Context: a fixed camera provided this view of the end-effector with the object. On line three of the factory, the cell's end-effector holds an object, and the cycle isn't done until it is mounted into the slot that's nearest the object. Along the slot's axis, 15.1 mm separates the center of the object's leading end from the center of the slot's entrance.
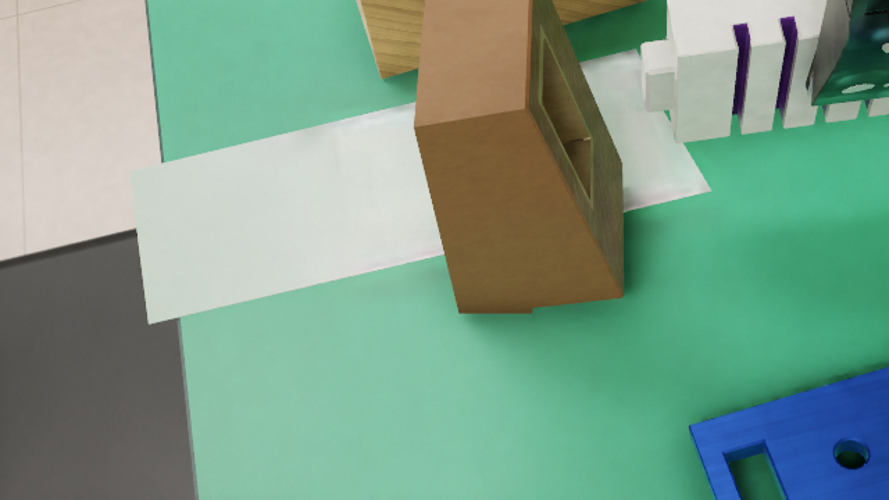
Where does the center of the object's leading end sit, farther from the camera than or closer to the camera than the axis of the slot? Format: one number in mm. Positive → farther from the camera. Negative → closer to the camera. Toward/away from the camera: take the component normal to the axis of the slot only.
9.5
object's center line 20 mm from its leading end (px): [740, 64]
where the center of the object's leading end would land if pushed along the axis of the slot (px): [573, 90]

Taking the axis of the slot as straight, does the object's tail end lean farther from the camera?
yes

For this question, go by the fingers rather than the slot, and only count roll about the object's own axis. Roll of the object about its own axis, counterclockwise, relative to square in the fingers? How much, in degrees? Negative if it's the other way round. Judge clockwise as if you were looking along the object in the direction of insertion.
8
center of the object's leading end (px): [643, 78]
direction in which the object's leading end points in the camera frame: [-0.99, 0.13, 0.10]

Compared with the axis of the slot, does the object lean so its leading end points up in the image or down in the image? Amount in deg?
1° up
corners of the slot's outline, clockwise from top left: [543, 35], [590, 137], [590, 201], [542, 103]
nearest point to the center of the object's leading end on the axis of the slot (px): [640, 110]
